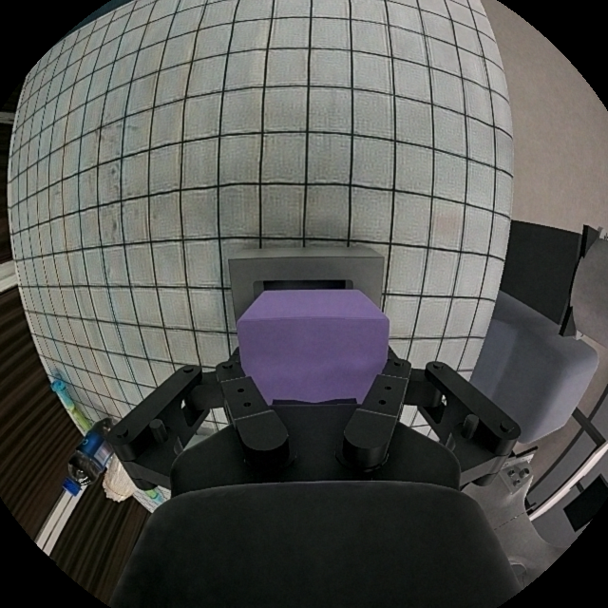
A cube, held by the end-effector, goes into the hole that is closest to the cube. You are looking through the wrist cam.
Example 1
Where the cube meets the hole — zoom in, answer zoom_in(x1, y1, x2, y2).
zoom_in(180, 230, 390, 440)
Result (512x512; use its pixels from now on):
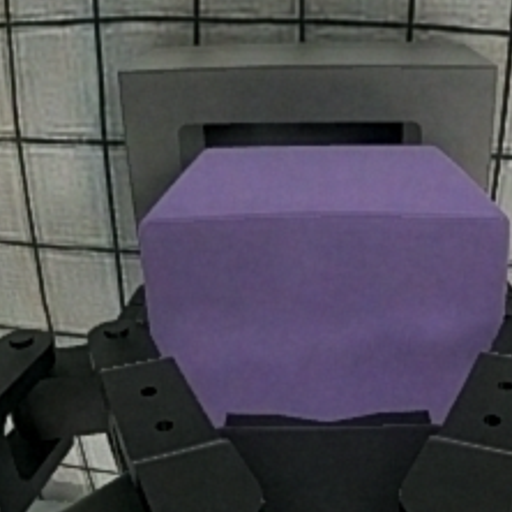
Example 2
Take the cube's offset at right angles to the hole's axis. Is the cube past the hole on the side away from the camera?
Yes
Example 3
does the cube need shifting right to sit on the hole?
no
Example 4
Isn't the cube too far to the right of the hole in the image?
Yes
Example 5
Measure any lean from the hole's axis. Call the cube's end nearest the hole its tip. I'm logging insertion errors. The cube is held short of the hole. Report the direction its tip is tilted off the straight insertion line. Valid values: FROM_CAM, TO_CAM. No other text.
FROM_CAM
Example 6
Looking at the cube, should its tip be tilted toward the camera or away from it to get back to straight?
toward
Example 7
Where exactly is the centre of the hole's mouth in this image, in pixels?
[301, 233]
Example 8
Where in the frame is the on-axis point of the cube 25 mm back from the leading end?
[324, 291]
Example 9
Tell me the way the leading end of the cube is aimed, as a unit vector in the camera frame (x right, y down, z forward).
[0.02, -0.24, 0.97]
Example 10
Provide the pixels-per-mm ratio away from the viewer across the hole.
2.9
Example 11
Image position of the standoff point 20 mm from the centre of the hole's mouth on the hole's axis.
[299, 265]
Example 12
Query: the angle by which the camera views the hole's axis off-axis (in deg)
26.3
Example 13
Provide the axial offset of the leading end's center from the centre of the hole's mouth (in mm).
5.1
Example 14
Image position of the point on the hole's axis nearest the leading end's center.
[301, 240]
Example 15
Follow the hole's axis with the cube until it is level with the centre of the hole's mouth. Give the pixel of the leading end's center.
[323, 249]
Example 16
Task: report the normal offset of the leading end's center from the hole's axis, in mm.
8.8
